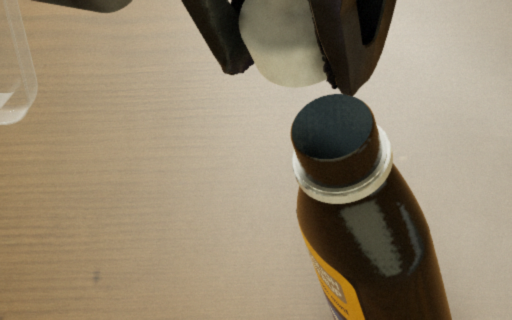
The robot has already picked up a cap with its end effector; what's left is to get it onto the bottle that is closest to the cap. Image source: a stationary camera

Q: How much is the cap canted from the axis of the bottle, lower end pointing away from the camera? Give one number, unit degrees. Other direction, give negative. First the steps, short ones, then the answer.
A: If it were straight, the cap would be seen about 42° from end-on
It's seen about 41° from end-on
Its rear end leans 42 - 41 = 1° towards the camera, so its lower end points away from the camera
Answer: 1

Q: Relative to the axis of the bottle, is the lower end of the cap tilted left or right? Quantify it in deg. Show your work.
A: Lower end at [306, 42]
10 mm back along its center line: [295, 21]
If it were straight, that would be at [298, 19]
The difference has a component of 3.7 px left
At about 3.68 px/mm, that's 3.7 / 3.68 = 1.0 mm
Its rear end leans asin(1.0 / 10) = 6° that way, so its lower end points right
Answer: Right, 6°

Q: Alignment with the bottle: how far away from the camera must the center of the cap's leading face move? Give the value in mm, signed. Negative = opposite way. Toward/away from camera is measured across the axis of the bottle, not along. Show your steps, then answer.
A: Lower end at [306, 42], bottle at [332, 126]
Gap along the axis ≈ 37.6 mm
Pushed straight on, it lands at [332, 125]
Its miss has a component of 0.8 px away from the camera
Scale that way ≈ 2.66 px/mm
Offset = 0.8 / 2.66 = 0.3 mm
Answer: -0.3
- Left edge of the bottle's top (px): [290, 139]
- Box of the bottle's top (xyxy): [289, 92, 375, 161]
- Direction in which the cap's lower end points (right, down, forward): [0.31, 0.54, 0.78]
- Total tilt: 6°
